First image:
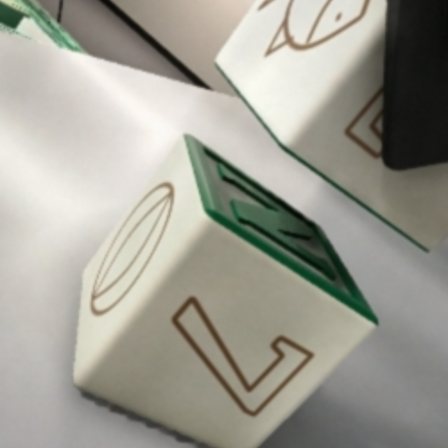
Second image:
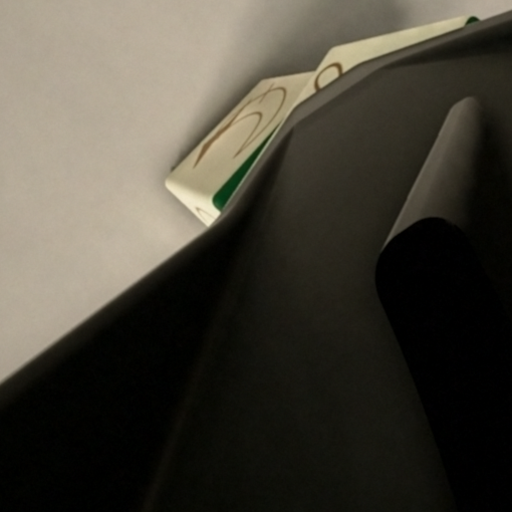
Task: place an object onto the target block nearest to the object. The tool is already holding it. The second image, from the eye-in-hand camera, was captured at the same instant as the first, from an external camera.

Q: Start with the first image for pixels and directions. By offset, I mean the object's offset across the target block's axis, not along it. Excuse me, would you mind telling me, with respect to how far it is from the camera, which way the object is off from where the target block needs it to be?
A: Too far from the camera
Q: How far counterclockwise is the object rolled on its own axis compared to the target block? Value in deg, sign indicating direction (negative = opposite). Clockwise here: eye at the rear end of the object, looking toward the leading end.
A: 9
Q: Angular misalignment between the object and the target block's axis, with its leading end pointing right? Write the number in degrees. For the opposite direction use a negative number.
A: 0
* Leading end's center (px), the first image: (317, 157)
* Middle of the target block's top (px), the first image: (277, 220)
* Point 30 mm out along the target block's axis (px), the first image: (433, 36)
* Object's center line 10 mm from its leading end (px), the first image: (366, 97)
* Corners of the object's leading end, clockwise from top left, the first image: (209, 61), (341, 162), (432, 259), (278, 149)
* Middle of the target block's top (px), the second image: (332, 191)
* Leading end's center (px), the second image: (350, 183)
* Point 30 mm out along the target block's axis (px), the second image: (456, 217)
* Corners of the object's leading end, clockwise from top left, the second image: (330, 43), (455, 156), (371, 324), (212, 219)
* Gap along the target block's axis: 9.7 mm
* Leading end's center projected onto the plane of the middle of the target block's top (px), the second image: (319, 178)
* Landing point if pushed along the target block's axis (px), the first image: (272, 209)
